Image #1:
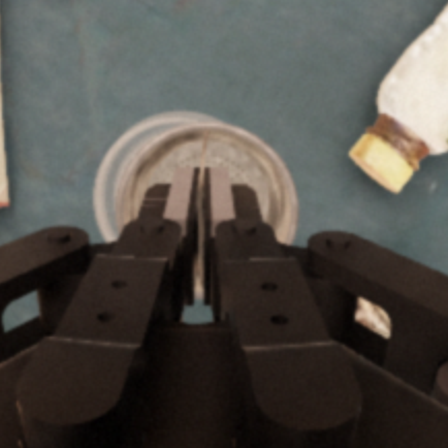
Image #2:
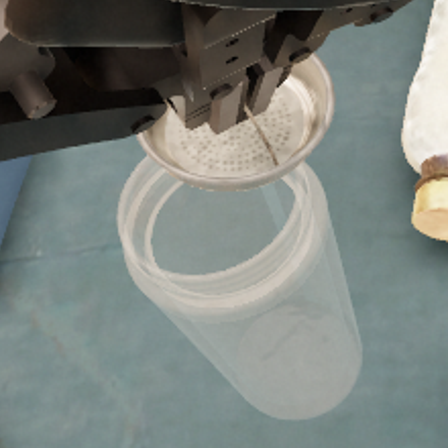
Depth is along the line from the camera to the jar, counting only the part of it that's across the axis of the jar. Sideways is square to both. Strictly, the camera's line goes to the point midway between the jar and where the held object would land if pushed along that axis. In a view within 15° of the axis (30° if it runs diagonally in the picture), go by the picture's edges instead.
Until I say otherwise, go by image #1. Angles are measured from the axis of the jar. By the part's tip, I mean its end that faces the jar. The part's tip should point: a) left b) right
b

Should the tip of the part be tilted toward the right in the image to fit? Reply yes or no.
yes

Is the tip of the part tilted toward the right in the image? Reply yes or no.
no

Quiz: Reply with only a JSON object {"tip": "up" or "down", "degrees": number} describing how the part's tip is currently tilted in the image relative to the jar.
{"tip": "up", "degrees": 9}

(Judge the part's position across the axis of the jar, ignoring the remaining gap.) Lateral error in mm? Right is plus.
16 mm

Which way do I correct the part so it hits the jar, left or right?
left

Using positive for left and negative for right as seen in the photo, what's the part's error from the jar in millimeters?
-16 mm
